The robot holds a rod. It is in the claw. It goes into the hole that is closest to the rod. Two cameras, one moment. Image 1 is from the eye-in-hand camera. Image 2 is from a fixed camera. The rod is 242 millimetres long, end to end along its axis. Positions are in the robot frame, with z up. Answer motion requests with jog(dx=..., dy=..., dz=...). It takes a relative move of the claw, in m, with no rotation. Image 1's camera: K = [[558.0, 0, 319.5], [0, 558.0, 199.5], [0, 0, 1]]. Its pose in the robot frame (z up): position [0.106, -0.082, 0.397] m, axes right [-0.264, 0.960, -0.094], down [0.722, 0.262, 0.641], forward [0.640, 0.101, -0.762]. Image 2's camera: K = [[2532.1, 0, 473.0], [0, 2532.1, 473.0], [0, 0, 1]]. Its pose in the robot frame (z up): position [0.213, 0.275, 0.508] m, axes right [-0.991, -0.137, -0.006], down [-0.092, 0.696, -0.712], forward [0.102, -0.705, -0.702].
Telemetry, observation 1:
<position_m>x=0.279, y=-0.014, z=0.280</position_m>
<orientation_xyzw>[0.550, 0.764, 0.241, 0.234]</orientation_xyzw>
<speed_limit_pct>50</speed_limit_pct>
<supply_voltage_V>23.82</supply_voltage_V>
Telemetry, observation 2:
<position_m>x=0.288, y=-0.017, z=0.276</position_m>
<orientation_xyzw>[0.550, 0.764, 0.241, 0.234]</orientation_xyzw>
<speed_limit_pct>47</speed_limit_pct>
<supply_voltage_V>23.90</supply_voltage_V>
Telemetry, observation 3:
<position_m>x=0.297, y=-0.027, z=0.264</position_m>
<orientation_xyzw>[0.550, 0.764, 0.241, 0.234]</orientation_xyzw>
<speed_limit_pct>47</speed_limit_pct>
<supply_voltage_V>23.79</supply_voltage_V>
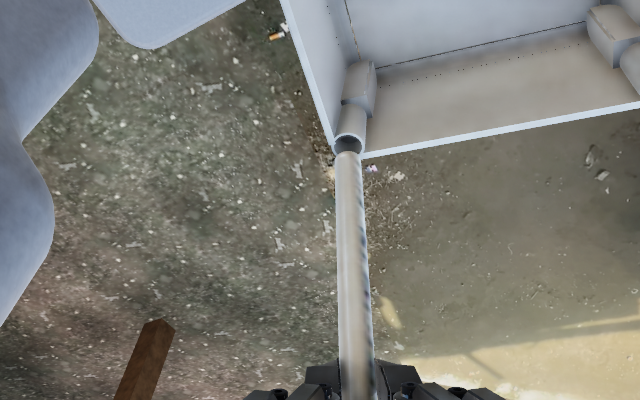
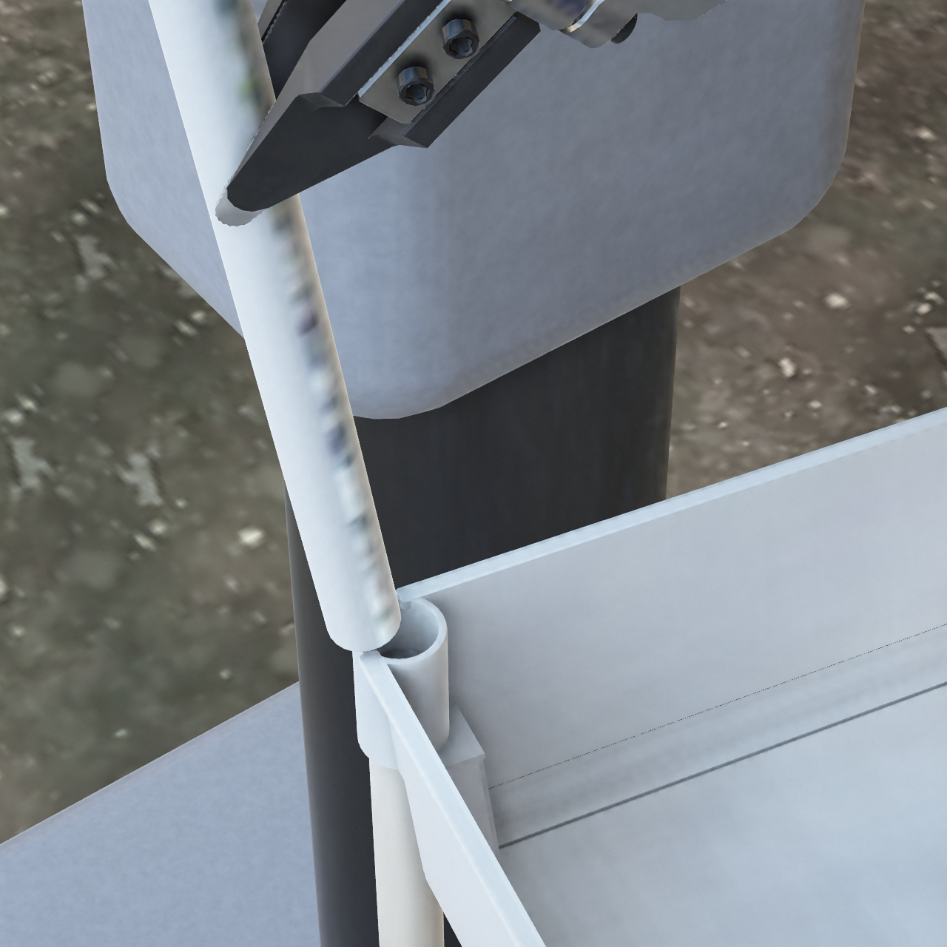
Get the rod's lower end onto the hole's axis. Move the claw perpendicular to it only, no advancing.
jog(dx=-0.006, dy=-0.002, dz=0.000)
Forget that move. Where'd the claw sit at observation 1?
x=0.279, y=-0.014, z=0.280
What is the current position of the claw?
x=0.297, y=-0.027, z=0.264
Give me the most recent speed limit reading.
47%
